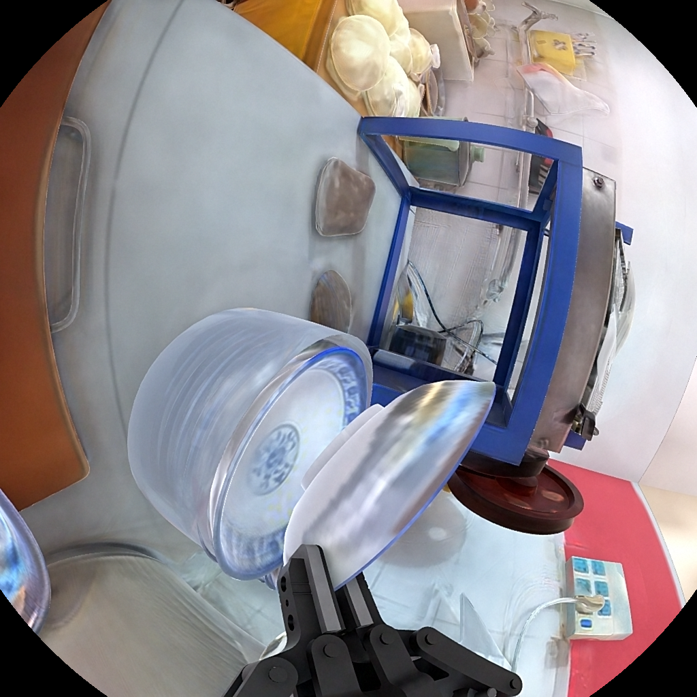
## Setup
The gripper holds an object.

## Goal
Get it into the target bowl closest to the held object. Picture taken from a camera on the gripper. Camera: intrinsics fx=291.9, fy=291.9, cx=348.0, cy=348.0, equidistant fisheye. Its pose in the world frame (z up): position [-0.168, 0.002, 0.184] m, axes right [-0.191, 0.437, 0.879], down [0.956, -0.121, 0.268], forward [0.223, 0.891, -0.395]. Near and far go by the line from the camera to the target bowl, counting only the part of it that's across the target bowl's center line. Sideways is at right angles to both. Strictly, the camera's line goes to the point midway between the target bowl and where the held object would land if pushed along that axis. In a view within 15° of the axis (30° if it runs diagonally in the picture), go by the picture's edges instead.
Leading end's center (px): (341, 446)
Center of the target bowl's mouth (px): (311, 473)
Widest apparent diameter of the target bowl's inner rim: 241 px
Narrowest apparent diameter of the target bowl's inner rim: 100 px
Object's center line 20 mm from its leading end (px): (365, 467)
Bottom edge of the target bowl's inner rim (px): (260, 571)
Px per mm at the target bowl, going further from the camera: 0.5
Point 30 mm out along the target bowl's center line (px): (349, 491)
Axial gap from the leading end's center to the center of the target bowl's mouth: 17.3 mm
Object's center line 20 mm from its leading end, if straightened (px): (370, 458)
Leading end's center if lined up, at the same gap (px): (332, 484)
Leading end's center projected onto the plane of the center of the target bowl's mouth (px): (318, 436)

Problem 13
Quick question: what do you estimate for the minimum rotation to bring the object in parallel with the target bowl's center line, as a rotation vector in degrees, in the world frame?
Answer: [-4, -20, 0]

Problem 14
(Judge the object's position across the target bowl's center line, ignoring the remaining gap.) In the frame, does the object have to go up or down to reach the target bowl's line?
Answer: It has to go down in the frame.

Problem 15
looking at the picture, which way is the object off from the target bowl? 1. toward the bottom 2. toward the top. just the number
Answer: 2

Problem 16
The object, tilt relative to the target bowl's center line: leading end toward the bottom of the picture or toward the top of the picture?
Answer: Up

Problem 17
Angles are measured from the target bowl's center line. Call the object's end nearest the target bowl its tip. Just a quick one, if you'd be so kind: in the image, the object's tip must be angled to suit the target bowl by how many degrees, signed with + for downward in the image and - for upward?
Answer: +18°

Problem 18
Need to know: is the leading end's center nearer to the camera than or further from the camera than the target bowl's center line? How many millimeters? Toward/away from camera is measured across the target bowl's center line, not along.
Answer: 17.5 mm nearer

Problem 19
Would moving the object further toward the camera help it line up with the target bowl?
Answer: No

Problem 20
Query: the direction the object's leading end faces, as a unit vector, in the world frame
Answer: [-0.34, 0.07, -0.94]
